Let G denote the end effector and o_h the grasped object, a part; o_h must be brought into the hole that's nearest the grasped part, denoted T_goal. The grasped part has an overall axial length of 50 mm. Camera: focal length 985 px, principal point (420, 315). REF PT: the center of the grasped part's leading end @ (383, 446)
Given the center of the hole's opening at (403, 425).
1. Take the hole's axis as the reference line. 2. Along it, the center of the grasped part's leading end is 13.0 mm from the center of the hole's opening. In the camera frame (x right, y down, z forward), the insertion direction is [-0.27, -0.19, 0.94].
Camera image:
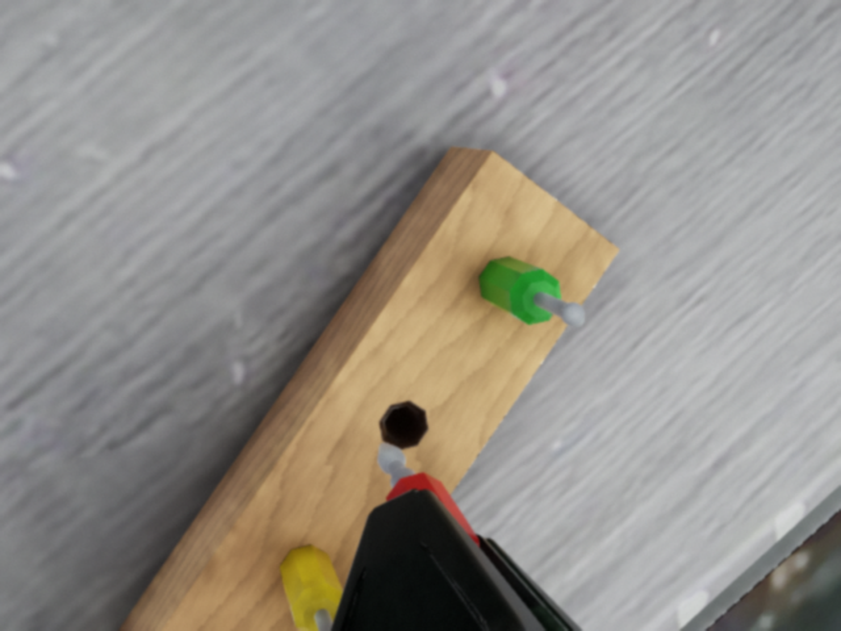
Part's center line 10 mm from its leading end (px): (401, 476)
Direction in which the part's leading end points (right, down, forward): [-0.31, -0.36, 0.88]
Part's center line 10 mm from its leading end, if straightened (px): (397, 466)
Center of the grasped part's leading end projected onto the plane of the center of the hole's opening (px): (366, 423)

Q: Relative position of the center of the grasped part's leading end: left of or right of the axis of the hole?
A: Left

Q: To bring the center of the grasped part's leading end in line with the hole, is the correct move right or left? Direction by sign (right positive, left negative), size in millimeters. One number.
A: 7

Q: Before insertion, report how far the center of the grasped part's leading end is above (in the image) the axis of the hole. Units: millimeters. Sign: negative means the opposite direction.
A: 1

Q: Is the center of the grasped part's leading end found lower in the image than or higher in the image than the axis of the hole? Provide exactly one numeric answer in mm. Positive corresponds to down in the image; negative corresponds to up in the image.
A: -1

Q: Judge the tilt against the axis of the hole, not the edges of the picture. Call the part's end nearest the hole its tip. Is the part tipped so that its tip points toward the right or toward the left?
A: Its tip points toward the left.

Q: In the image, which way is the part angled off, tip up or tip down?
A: Tip up

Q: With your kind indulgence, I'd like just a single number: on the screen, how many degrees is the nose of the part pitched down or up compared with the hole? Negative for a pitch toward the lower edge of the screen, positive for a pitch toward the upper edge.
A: +10°
